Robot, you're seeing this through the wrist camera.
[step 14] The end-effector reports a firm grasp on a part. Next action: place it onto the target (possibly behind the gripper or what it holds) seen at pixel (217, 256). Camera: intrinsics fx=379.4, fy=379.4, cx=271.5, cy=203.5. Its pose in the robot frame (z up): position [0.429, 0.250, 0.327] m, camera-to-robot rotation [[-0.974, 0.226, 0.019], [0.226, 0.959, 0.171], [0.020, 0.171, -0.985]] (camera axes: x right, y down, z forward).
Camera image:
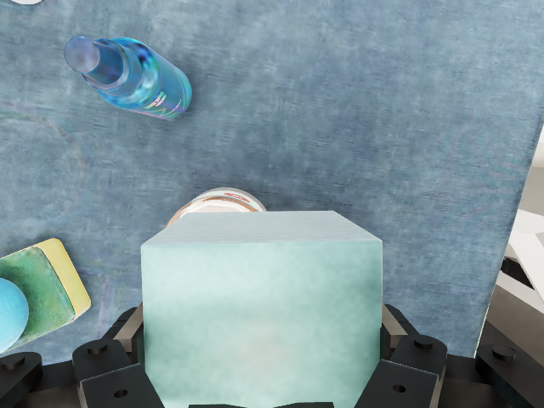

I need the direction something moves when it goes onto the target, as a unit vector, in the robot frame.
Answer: [0.00, 0.00, -1.00]

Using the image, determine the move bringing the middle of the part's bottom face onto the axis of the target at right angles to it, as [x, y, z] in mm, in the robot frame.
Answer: [34.2, 5.8, 0.0]

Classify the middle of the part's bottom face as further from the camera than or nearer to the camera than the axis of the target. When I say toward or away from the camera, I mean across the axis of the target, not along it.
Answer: nearer

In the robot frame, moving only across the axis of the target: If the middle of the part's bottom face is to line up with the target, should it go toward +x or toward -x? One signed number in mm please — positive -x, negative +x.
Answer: -34

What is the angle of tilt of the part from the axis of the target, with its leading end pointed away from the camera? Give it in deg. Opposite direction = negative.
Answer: 5

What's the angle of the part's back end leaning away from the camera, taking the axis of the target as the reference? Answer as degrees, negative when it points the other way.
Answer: -5
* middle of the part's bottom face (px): (261, 285)
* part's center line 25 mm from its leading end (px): (261, 303)
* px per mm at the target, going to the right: 1.4
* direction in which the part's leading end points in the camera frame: [-0.03, -0.09, 1.00]
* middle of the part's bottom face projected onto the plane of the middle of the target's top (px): (262, 237)
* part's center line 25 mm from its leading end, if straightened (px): (260, 308)
